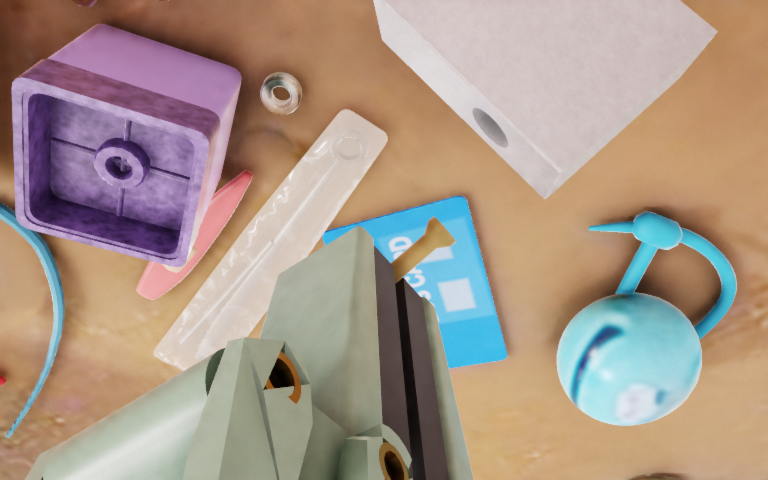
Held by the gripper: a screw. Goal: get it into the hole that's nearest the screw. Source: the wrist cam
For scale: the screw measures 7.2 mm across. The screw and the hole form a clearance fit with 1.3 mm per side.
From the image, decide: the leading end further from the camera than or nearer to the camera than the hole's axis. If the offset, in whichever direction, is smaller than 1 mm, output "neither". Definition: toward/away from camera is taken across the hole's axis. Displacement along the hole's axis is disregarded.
further
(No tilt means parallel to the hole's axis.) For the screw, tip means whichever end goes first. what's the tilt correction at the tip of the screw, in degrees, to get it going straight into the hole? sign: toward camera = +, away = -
-3°
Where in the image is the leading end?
(444, 229)
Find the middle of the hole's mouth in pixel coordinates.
(490, 128)
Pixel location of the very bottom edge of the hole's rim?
(507, 147)
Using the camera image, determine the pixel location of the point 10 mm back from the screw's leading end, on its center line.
(408, 260)
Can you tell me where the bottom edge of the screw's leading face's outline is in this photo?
(455, 242)
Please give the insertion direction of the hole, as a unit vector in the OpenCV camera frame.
[0.74, -0.67, 0.04]
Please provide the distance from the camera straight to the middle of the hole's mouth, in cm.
11.4 cm
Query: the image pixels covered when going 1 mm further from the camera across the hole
1.6
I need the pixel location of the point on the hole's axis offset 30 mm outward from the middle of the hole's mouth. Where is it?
(373, 232)
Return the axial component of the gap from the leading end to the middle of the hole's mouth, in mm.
18
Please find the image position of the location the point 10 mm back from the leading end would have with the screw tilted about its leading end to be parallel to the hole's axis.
(409, 260)
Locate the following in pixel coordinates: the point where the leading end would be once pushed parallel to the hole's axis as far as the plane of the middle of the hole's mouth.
(507, 172)
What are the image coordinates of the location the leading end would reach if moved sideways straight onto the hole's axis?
(420, 190)
